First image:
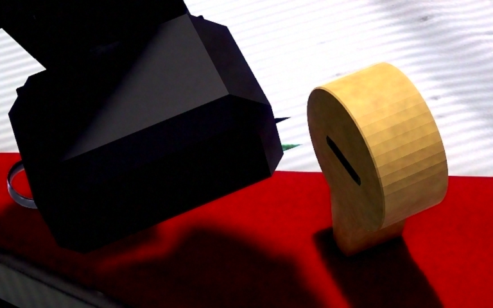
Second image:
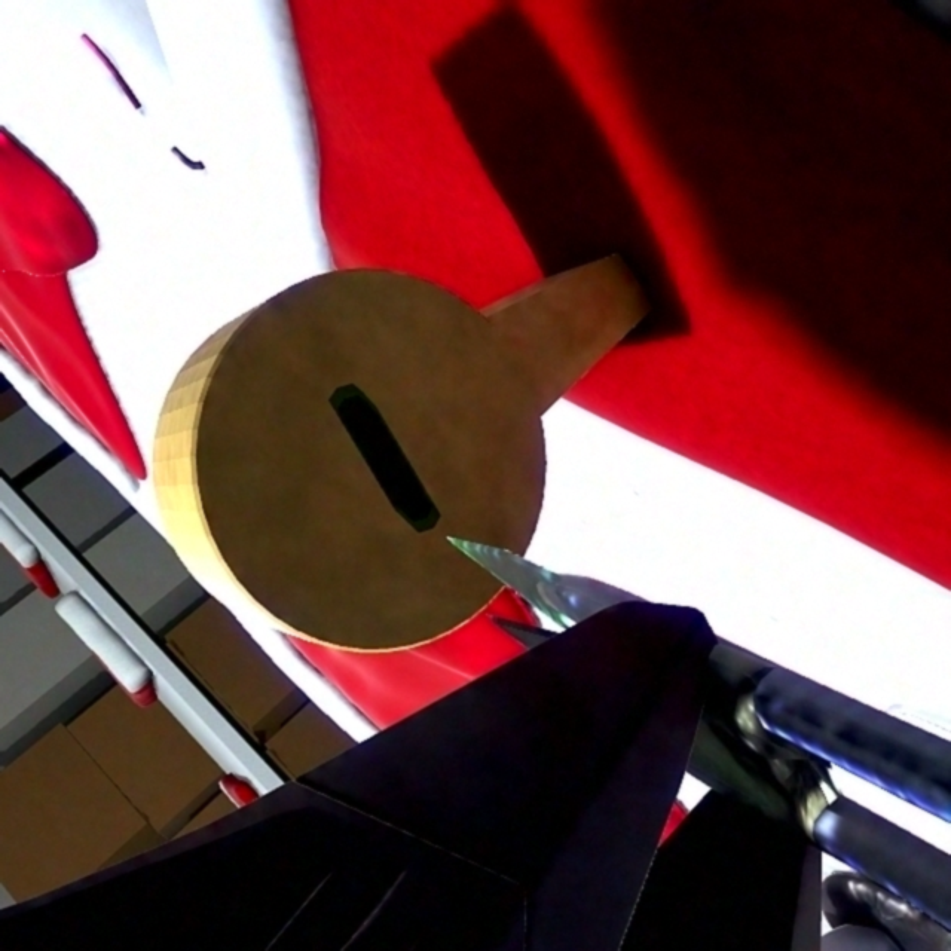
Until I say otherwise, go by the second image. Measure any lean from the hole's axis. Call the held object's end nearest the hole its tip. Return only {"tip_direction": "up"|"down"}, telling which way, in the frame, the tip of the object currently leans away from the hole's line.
{"tip_direction": "up"}
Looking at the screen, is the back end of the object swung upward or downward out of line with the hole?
downward
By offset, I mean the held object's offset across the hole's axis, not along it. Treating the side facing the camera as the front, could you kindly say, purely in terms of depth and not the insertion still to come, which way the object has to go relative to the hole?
Toward the front
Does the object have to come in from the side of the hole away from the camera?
Yes
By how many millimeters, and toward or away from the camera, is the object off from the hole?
9 mm away from the camera.
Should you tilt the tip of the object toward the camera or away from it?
toward
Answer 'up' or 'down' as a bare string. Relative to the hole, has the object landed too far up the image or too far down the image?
down
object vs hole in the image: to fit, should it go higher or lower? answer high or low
high
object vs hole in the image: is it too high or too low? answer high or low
low
